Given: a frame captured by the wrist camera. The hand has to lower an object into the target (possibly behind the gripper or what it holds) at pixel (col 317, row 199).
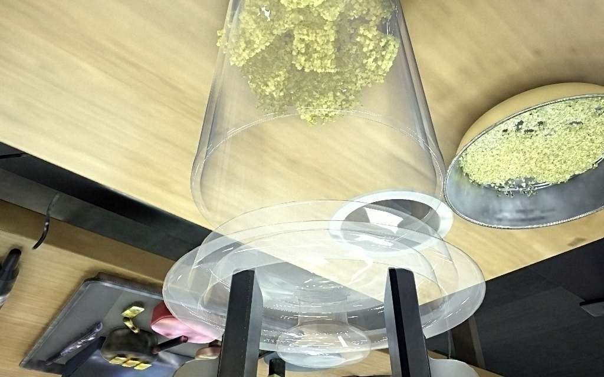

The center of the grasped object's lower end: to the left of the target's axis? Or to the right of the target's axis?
right
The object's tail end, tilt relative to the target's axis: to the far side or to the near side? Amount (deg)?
2.7° to the far side
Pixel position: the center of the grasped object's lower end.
[321, 262]
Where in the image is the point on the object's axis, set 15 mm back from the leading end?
[322, 309]
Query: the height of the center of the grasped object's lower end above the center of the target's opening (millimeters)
25
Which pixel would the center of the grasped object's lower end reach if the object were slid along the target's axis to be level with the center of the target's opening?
[319, 197]
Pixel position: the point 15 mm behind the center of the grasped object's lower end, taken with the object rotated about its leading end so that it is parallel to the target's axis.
[322, 308]
